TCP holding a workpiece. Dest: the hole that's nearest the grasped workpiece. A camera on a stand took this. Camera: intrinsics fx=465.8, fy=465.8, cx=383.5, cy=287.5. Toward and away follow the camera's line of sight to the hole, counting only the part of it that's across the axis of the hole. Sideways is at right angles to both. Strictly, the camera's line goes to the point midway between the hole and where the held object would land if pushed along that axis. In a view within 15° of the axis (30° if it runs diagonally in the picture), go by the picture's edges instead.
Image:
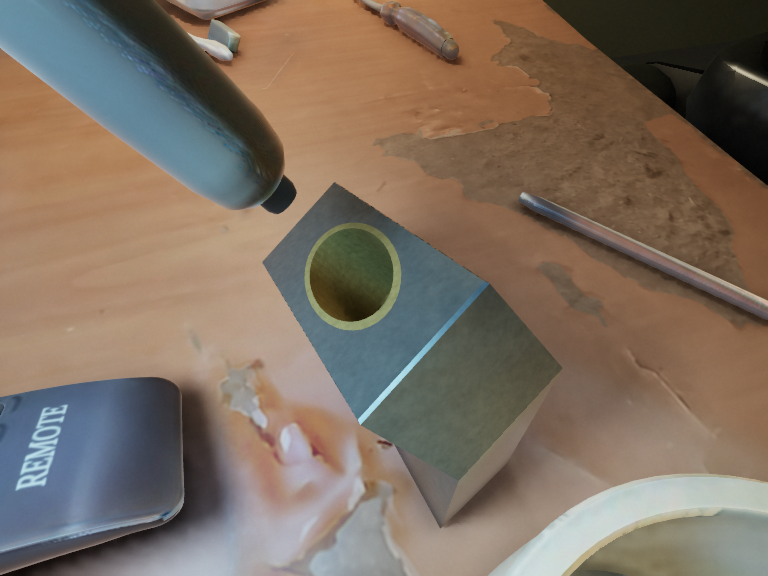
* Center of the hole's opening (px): (347, 270)
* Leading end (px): (285, 201)
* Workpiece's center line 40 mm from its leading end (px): (87, 27)
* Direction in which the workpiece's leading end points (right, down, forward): [0.61, 0.53, 0.59]
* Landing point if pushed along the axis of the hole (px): (363, 270)
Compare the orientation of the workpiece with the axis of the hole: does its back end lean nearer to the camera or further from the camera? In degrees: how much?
Further, 0.4°
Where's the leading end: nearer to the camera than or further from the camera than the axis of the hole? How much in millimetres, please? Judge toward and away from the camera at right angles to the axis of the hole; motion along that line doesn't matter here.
Nearer, 5.3 mm
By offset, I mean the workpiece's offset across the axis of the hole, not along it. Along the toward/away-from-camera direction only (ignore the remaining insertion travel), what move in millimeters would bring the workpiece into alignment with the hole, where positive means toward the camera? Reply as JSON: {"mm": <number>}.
{"mm": -5.3}
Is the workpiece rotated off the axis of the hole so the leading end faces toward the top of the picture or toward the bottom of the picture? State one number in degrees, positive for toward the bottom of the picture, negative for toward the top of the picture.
-0.2
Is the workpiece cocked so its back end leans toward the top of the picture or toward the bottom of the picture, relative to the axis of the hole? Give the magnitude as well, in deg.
Down, 0.2°
